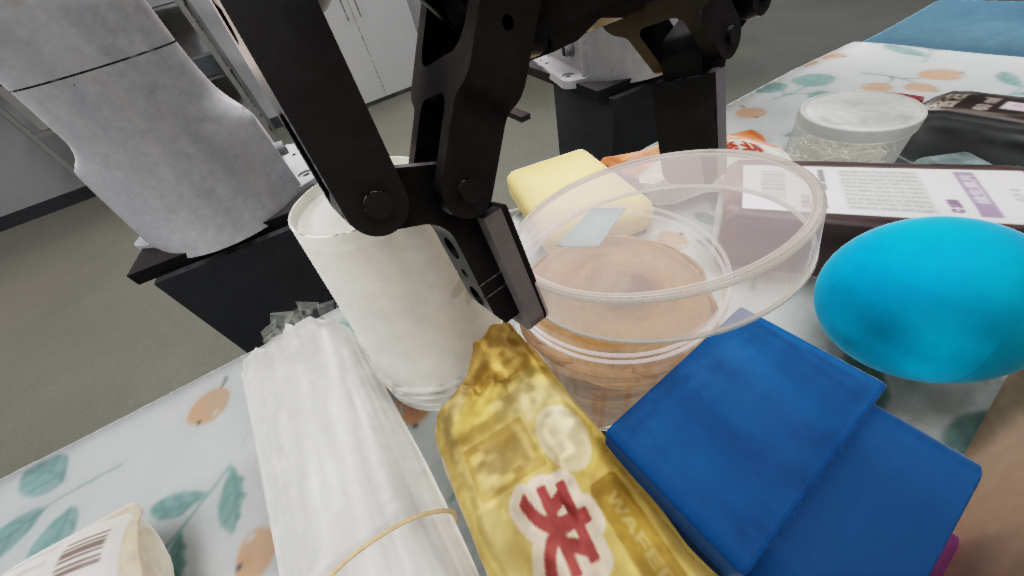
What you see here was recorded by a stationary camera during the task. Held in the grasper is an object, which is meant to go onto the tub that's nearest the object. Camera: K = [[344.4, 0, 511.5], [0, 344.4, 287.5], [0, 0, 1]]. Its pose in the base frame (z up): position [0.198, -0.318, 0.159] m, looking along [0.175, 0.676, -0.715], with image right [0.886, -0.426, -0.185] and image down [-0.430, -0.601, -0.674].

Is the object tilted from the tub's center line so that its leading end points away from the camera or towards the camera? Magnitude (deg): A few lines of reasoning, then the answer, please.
If it were straight, the object would be seen about 49° from end-on
It's seen about 57° from end-on
Its tail end leans 57 - 49 = 8° away from the camera, so its leading end points towards the camera
So: Towards, 8 degrees
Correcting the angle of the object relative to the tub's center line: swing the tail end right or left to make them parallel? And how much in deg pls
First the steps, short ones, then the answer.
Leading end at (647, 247)
10 mm back along its center line: (643, 220)
If it were straight, that would be at (650, 222)
The difference has a component of 6.9 px left
At about 3.51 px/mm, that's 6.9 / 3.51 = 2.0 mm
Its tail end leans asin(2.0 / 10) = 12° that way, so its leading end points right
So: Right, 12 degrees
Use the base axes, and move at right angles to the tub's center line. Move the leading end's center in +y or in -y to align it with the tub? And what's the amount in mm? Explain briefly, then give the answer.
Move right ≈ -11.4 mm, along [0.75, -0.66, 0.00]
Move away from the camera ≈ 8.0 mm, along [0.66, 0.75, 0.00]
y: -11.4 × -0.66 + 8.0 × 0.75 = 13.5 mm
So: +y, 13.5 mm
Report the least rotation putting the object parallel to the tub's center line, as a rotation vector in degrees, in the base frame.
[13, 4, 0]
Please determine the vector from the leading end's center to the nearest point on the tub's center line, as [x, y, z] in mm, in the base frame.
[-3.4, 13.5, 0.0]
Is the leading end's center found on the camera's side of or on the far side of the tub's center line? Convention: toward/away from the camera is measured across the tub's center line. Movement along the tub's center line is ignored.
Camera's side
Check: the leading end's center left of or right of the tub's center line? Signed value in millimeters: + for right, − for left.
11.4
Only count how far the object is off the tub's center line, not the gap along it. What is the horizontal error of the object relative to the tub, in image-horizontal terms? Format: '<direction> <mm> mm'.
right 11.4 mm
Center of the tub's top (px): (611, 264)
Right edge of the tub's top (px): (733, 270)
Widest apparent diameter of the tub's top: 225 px
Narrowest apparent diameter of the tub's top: 154 px
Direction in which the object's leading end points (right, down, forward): [0.33, 0.77, 0.55]
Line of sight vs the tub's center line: 46 degrees
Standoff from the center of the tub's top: 15.9 mm
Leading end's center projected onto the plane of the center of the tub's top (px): (642, 281)
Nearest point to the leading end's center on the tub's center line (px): (612, 231)
